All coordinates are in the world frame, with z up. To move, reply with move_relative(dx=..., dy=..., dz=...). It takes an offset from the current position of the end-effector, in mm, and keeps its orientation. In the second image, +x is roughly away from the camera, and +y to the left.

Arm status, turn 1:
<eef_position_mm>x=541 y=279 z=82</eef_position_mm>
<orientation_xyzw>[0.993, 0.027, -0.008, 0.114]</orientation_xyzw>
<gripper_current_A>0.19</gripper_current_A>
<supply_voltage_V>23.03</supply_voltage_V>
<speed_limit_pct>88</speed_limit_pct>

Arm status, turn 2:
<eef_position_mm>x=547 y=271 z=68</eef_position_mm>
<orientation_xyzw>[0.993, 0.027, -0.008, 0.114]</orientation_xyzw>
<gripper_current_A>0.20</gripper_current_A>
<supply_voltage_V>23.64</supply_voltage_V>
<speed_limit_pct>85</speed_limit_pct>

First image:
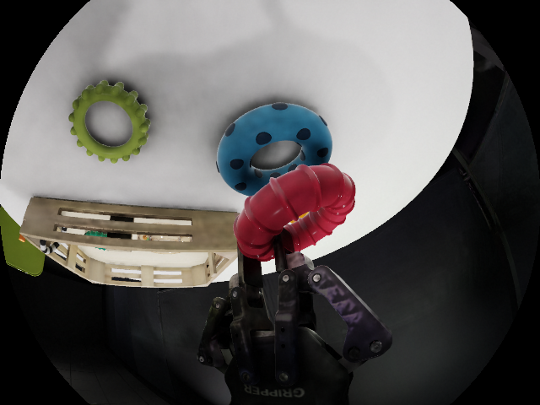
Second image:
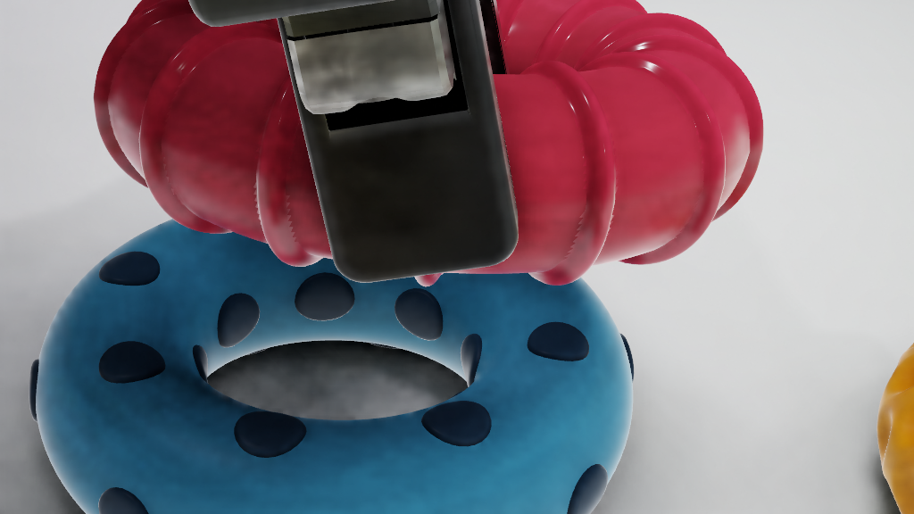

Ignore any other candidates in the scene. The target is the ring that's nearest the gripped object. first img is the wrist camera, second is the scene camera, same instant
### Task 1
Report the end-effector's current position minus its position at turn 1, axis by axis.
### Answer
x=6 y=-8 z=-14
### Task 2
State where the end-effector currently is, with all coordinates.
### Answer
x=547 y=271 z=68
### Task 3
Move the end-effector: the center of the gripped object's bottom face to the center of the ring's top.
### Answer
move_relative(dx=6, dy=13, dz=-23)
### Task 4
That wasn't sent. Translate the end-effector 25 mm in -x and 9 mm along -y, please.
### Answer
move_relative(dx=-25, dy=-9, dz=0)
